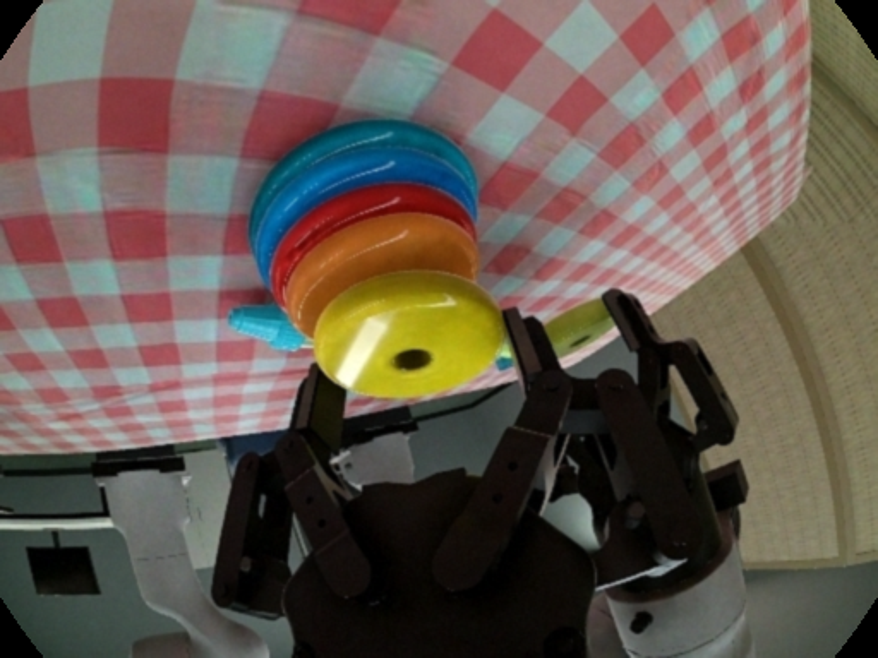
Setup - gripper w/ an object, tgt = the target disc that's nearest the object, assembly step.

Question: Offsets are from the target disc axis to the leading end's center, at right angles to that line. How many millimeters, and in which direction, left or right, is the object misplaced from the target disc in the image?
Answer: 3.6 mm, right
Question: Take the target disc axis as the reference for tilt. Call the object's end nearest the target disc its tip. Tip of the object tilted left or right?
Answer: Right
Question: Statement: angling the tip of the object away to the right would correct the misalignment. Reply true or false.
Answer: false
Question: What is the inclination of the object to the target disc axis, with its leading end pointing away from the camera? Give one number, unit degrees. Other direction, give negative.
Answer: +12
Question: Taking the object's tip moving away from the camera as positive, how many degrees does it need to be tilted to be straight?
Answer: -12°
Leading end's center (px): (408, 331)
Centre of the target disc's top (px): (389, 302)
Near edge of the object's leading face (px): (392, 269)
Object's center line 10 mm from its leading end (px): (411, 352)
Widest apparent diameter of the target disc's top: 193 px
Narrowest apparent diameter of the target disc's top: 96 px
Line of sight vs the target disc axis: 61°
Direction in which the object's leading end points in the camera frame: [-0.15, -0.81, 0.57]
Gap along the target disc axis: 16.6 mm
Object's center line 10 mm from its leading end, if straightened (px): (416, 353)
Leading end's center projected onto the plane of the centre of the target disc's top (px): (396, 298)
